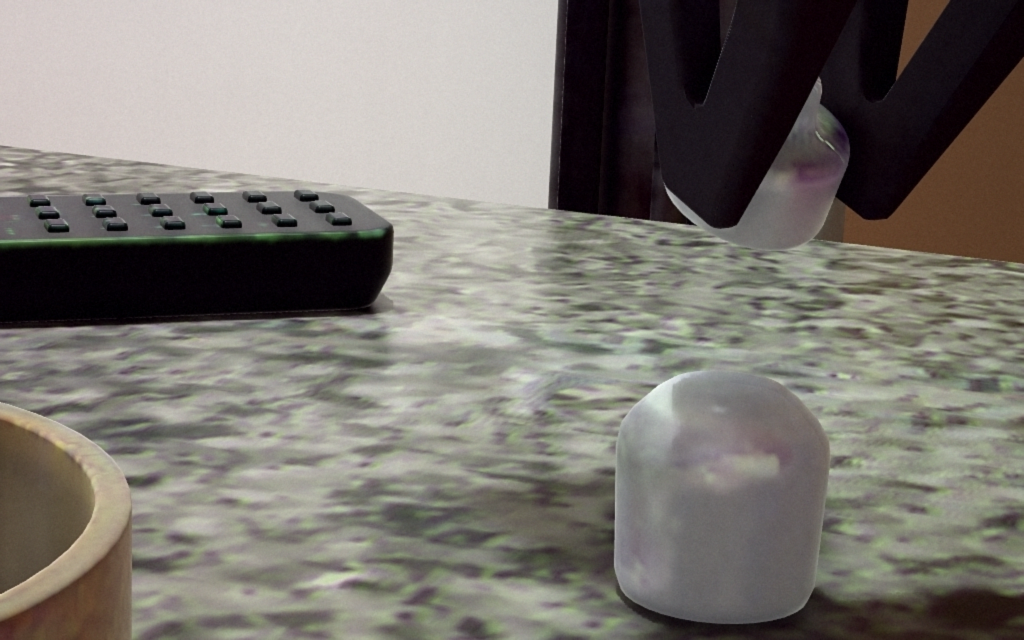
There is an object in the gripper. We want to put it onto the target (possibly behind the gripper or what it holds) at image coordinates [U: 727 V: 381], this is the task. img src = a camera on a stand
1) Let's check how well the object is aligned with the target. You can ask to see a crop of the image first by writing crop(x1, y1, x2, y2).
crop(440, 110, 880, 550)
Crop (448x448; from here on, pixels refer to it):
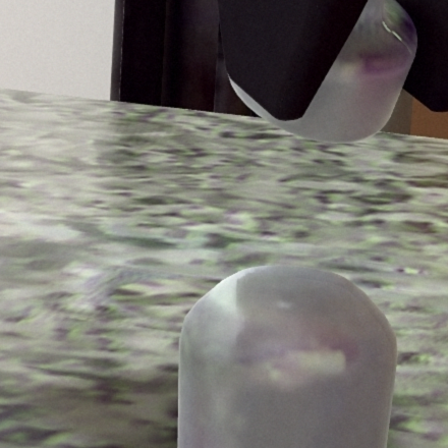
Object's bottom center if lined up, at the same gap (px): (306, 90)
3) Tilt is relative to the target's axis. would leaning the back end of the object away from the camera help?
yes
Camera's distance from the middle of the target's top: 29.2 cm
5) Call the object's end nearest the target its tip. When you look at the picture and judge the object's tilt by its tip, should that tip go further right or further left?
The tip should go further right.
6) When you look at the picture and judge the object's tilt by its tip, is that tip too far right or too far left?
The tip is too far left.
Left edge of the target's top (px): (229, 271)
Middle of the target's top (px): (293, 276)
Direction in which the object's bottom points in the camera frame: [-0.26, 0.74, 0.62]
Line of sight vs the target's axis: 75 degrees
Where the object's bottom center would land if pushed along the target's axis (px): (293, 277)
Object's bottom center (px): (306, 91)
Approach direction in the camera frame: [-0.04, 0.97, 0.23]
